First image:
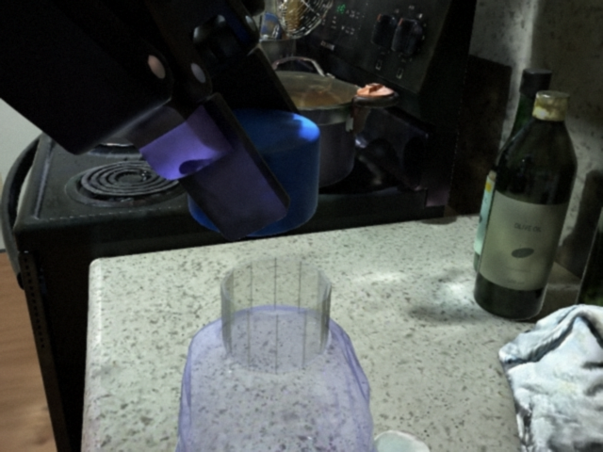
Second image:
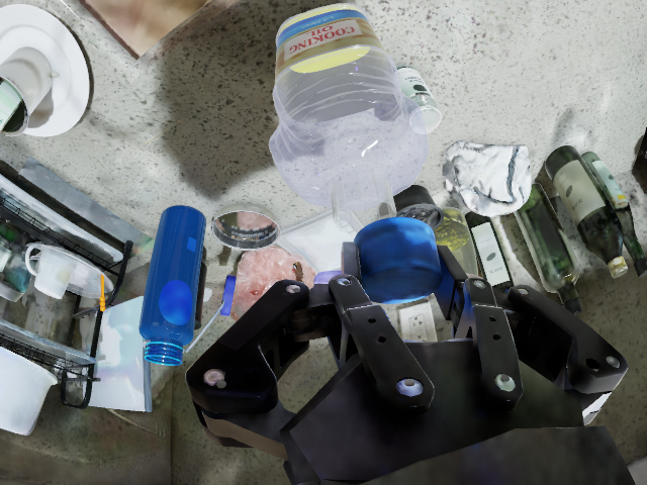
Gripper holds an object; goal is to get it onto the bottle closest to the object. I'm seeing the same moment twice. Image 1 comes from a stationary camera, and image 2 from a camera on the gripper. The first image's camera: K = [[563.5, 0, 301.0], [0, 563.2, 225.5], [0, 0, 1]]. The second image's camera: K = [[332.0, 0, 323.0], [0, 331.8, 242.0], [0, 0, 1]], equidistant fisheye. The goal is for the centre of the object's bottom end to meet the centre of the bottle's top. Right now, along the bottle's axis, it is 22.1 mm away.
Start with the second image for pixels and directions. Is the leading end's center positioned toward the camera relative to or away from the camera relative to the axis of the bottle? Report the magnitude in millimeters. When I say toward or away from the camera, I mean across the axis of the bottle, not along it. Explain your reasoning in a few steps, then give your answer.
The second image: leading end at [393, 240], bottle at [365, 218]
The first image: leading end at [253, 205], bottle at [276, 283]
Let g be the gap along the axis, d the offset away from the second image's camera, and s the offset to the right in the second image
s ≈ 12.9 mm
In the second image it looks 13.3 mm out along the axis: 0.81 g + 0.59 d - 0.02 s = 13.3
In the first image it looks -7.9 mm across the axis (right is positive): 1.0 d - 0.06 s = -7.9
Solving: g = 21.9 mm, d = -7.1 mm
Final answer: toward, 7.1 mm
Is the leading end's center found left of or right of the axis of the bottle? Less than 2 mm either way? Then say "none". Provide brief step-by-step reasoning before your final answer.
Leading end at [393, 240], bottle at [365, 218]
Gap along the axis ≈ 22.1 mm
Pushed straight on, it lands at [386, 206]
Its miss has a component of 23.2 px right
Scale that way ≈ 1.8 px/mm
Offset = 23.2 / 1.8 = 12.9 mm
Final answer: right
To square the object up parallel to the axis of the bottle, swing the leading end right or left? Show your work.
Leading end at [393, 240]
20 mm back along its center line: [397, 275]
If it were straight, that would be at [400, 275]
The difference has a component of 3.1 px left
At about 2.08 px/mm, that's 3.1 / 2.08 = 1.5 mm
Its tail end leans asin(1.5 / 20) = 4° that way, so its leading end points right
Final answer: left
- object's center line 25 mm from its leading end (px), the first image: [252, 133]
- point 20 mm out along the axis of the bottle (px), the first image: [277, 228]
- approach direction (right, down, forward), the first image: [-0.03, 0.90, 0.43]
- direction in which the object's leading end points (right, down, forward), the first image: [-0.03, 0.87, 0.50]
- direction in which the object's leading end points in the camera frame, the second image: [0.01, -0.85, 0.53]
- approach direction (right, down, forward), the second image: [-0.07, -0.84, 0.54]
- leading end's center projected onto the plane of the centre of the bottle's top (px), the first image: [253, 264]
